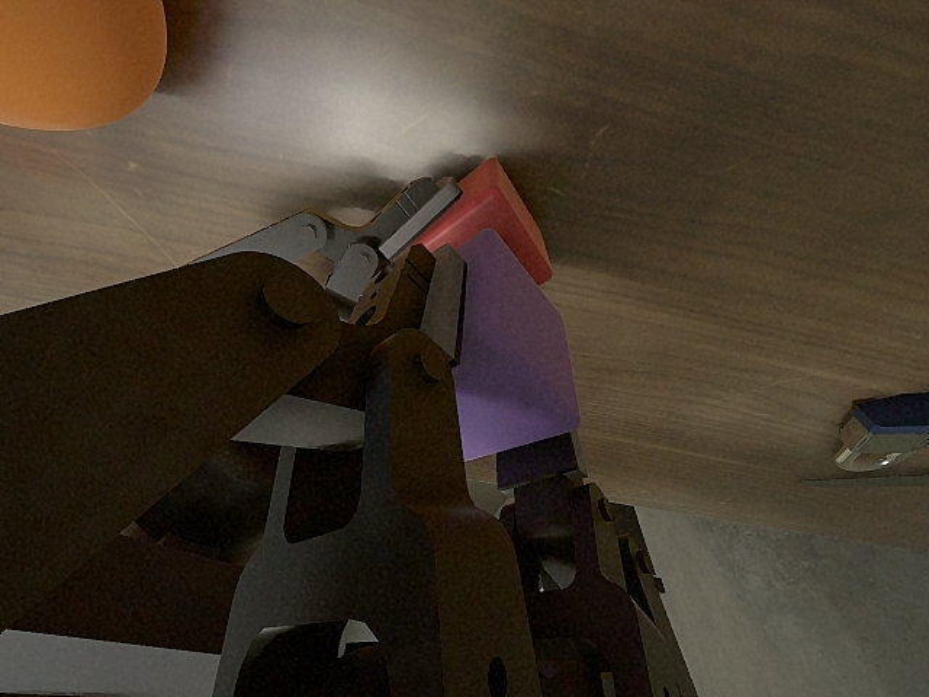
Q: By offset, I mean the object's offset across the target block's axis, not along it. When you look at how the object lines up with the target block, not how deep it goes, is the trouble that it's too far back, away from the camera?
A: Yes
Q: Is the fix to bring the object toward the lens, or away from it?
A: Toward the lens, 3 mm.
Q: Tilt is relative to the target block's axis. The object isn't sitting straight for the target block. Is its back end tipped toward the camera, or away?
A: Away
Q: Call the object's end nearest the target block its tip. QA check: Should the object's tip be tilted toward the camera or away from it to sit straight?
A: The tip should be tilted 3° away from the camera.
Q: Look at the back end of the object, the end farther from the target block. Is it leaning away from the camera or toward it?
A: Away
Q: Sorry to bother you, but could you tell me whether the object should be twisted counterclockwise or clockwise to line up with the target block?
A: Clockwise
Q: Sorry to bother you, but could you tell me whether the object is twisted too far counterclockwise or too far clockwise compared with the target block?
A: Counterclockwise
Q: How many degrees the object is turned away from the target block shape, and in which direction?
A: 2° counterclockwise
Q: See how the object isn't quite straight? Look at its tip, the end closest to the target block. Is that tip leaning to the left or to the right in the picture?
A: Right
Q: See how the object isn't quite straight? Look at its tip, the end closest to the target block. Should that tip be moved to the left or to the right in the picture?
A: Left
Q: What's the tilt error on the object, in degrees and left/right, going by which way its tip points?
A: 3° right
